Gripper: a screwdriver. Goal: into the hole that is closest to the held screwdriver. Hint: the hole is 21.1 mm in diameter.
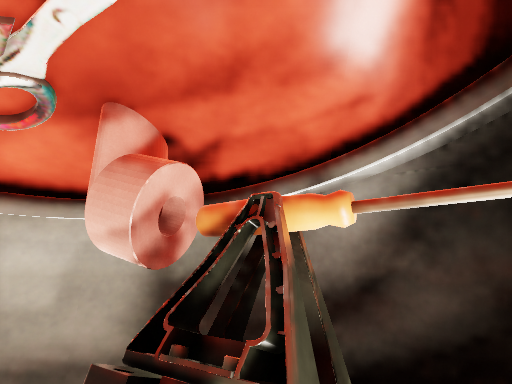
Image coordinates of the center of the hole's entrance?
(172, 216)

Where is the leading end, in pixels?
(200, 221)

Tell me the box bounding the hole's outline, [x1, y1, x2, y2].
[158, 196, 185, 236]

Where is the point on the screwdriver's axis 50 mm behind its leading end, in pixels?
(290, 212)

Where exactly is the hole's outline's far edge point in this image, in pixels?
(184, 219)

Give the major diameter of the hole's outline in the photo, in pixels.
42 px

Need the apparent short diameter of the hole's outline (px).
25 px

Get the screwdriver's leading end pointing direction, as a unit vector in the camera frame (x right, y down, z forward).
[-0.86, 0.13, 0.49]

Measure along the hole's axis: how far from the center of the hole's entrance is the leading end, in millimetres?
12.9 mm

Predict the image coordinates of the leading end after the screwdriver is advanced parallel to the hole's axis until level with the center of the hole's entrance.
(180, 216)

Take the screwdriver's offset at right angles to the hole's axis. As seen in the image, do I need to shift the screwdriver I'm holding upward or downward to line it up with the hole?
downward

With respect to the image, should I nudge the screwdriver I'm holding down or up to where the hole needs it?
down

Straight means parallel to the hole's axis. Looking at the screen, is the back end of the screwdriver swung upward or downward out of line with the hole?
upward

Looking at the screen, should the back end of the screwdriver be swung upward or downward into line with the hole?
downward

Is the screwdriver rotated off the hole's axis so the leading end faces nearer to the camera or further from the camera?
further

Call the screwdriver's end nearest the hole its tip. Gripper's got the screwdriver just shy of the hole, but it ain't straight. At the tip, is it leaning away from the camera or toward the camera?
Away

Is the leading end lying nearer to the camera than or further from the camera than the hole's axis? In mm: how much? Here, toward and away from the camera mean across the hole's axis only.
further, 6.5 mm

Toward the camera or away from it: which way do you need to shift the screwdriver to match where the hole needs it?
Toward
